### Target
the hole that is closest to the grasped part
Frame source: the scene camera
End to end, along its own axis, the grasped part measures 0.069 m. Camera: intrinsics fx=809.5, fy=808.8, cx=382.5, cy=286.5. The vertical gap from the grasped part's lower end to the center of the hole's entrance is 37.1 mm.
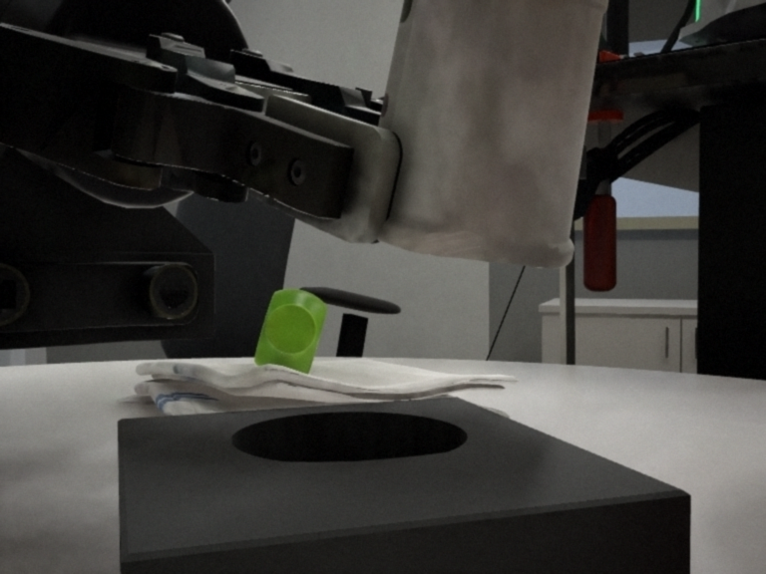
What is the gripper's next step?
Swing the grasped part's back end 10.3 deg left and 12.3 deg away from the camera, pivoting on its leading end. Move the grasped part 22.3 mm left and 11.1 mm toward the camera. Then slide it straight in.

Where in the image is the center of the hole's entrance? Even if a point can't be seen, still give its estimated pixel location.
(349,434)

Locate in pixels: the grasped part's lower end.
(460,242)

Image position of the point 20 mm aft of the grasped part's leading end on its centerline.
(480,145)

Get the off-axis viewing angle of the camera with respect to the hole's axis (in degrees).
77.3 deg

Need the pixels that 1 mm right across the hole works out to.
5.2

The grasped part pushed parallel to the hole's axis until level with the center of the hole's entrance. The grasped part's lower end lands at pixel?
(461,422)

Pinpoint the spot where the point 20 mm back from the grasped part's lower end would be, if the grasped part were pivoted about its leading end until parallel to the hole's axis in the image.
(460,144)
